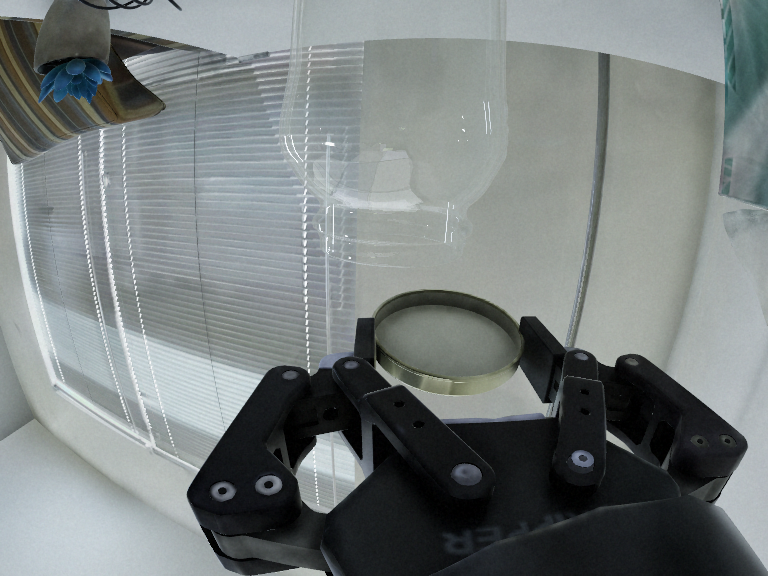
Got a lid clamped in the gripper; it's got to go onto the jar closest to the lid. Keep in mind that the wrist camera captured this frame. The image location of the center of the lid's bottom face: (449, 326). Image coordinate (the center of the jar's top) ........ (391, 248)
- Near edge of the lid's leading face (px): (450, 378)
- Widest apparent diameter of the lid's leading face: 156 px
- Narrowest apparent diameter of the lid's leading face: 88 px
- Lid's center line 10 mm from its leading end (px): (445, 345)

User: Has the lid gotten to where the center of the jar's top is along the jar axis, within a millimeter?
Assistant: No
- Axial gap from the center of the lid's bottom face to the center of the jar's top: 0.0315 m
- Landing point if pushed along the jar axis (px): (456, 253)

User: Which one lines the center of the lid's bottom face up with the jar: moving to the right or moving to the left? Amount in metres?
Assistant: 0.0262 m left

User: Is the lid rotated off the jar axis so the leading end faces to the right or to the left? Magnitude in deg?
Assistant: 1.9° right

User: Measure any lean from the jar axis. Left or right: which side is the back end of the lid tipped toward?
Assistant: Left

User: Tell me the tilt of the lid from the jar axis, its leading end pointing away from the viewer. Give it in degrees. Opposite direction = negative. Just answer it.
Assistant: -9.0
